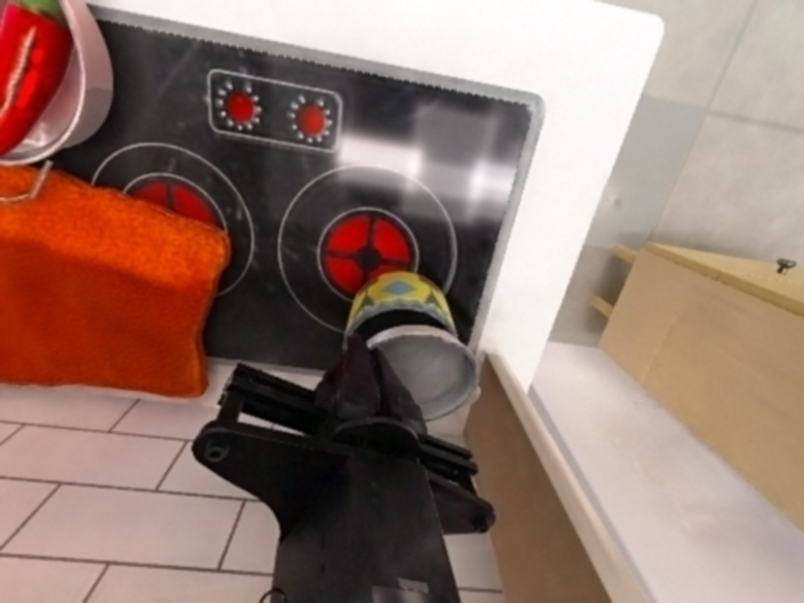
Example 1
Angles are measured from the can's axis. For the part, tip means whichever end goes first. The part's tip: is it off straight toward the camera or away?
Toward, by 13°.

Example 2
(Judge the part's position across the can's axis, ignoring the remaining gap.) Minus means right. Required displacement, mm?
4.6 mm

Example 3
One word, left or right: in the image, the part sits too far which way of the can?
right
